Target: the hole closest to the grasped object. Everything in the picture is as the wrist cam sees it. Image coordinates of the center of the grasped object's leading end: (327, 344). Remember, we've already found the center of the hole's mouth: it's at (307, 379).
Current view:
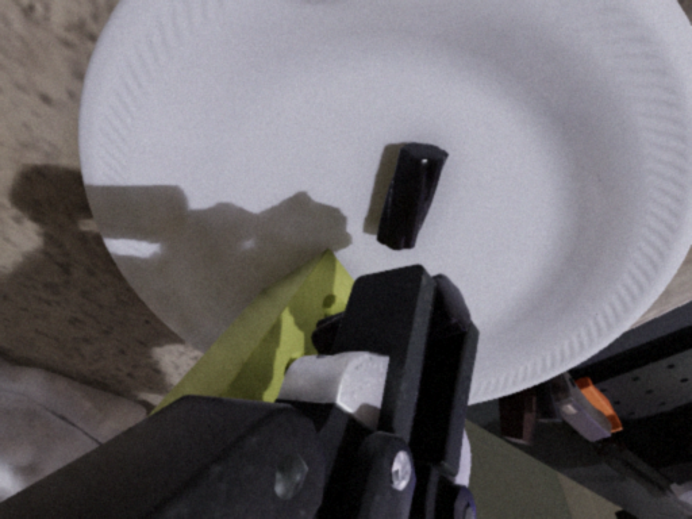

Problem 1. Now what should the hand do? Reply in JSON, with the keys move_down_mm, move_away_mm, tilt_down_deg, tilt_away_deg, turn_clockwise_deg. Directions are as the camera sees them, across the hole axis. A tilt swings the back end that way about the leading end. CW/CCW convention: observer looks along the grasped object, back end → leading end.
{"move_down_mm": 7.0, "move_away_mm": -3.3, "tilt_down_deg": -4, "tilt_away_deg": 0, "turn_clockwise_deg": 0}
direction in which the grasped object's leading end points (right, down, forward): [-0.79, 0.40, 0.48]
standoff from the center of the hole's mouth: 10 mm
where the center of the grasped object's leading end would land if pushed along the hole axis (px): (305, 354)
